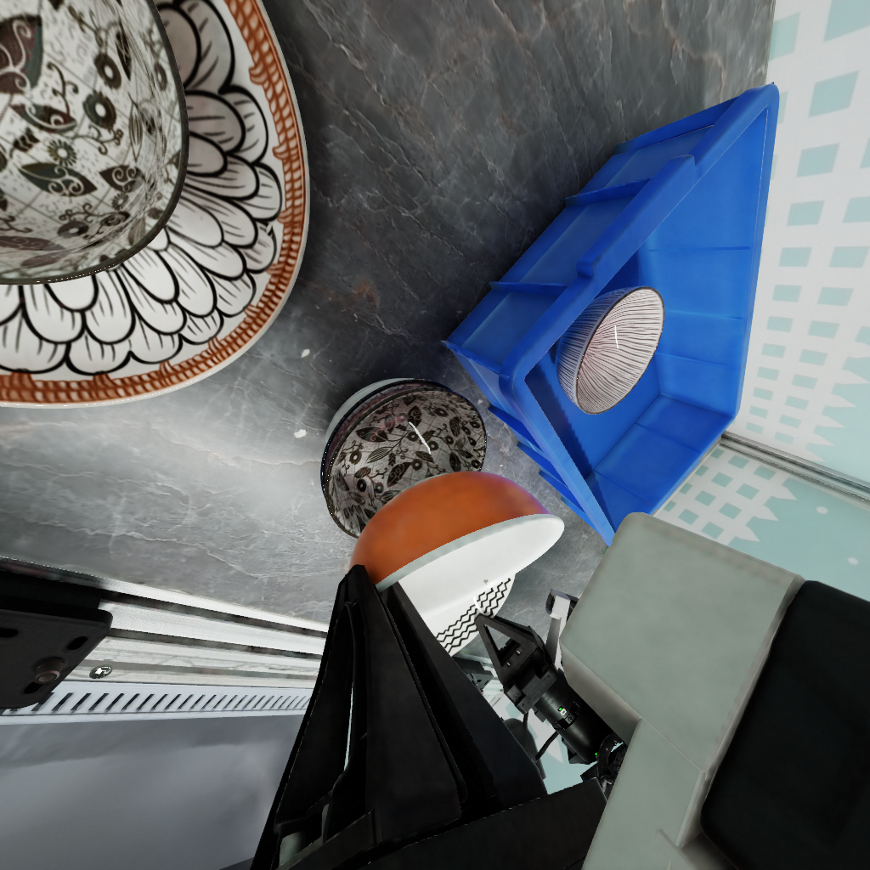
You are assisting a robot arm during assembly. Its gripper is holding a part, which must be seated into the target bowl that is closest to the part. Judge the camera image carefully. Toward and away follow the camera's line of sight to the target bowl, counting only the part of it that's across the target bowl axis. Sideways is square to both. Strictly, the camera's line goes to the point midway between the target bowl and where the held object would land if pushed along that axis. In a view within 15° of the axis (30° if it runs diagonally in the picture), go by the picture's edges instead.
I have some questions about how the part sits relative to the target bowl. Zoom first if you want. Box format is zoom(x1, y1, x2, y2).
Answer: zoom(280, 290, 650, 660)
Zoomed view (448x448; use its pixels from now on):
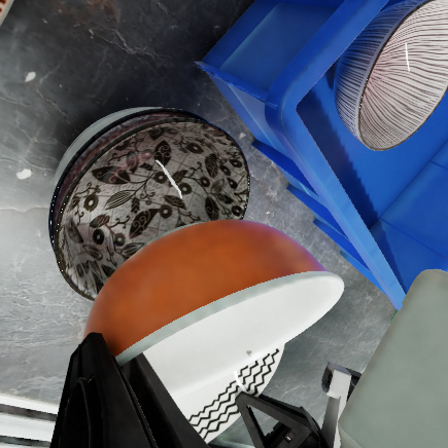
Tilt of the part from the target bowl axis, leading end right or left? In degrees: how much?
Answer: 15° right
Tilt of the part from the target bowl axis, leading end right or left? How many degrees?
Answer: 15° right
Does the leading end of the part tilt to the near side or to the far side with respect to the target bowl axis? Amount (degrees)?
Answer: 15° to the near side
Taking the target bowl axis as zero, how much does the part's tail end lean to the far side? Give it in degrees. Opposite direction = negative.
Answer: 15
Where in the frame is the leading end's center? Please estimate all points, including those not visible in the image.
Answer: (178, 253)
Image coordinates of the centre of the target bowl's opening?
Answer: (165, 220)
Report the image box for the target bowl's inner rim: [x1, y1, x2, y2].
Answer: [61, 123, 247, 303]
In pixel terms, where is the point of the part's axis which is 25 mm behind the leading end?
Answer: (198, 299)
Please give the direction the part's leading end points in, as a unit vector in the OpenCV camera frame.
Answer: [-0.38, -0.73, 0.57]
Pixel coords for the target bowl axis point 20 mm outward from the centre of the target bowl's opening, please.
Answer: (183, 241)
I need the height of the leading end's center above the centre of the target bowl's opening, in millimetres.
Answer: 26.0
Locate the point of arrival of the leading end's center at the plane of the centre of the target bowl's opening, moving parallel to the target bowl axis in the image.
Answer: (154, 225)
